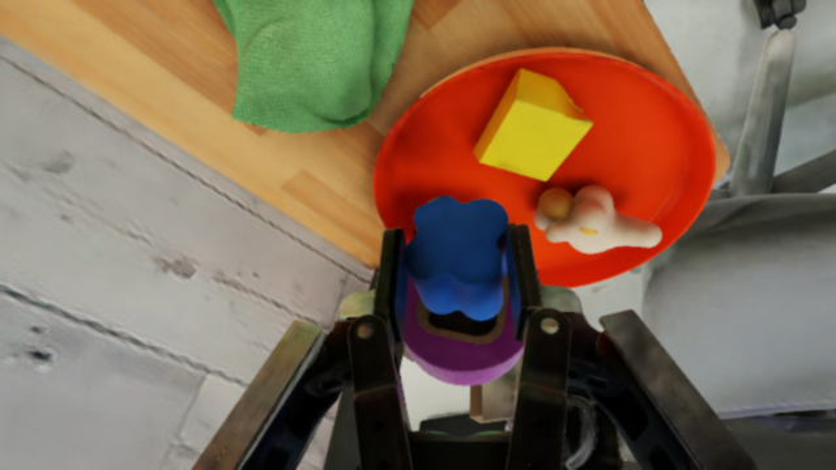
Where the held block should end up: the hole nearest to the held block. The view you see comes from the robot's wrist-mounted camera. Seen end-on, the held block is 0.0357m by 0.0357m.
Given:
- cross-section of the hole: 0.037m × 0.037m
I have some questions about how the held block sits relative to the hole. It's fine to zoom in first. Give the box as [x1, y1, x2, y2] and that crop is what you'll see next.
[320, 190, 520, 390]
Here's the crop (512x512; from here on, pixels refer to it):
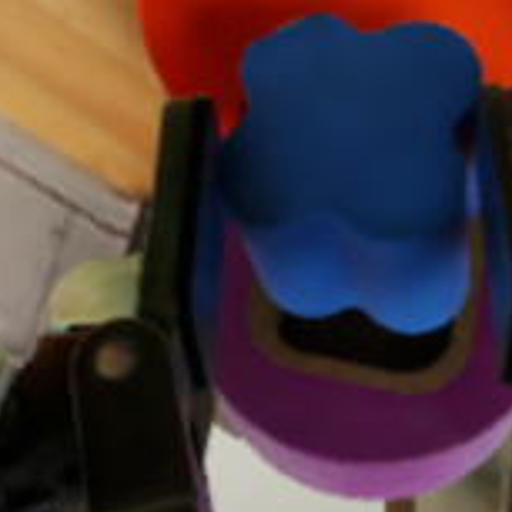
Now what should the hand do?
Tilt the held block's rear end 4° right, pivoting on its leading end. Move the held block 0.8 mm left and 3.6 mm away from the camera. Then slide it straight in.
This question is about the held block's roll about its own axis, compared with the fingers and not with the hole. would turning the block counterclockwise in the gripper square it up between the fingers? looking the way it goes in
yes
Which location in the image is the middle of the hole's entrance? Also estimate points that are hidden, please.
[367, 273]
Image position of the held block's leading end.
[371, 227]
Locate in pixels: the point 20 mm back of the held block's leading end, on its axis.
[360, 177]
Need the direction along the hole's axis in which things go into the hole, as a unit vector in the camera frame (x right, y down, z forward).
[0.10, 0.47, 0.87]
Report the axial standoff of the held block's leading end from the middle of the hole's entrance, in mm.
32.5
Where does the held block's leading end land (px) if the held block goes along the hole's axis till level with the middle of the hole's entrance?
[372, 290]
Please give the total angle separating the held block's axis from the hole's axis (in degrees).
4
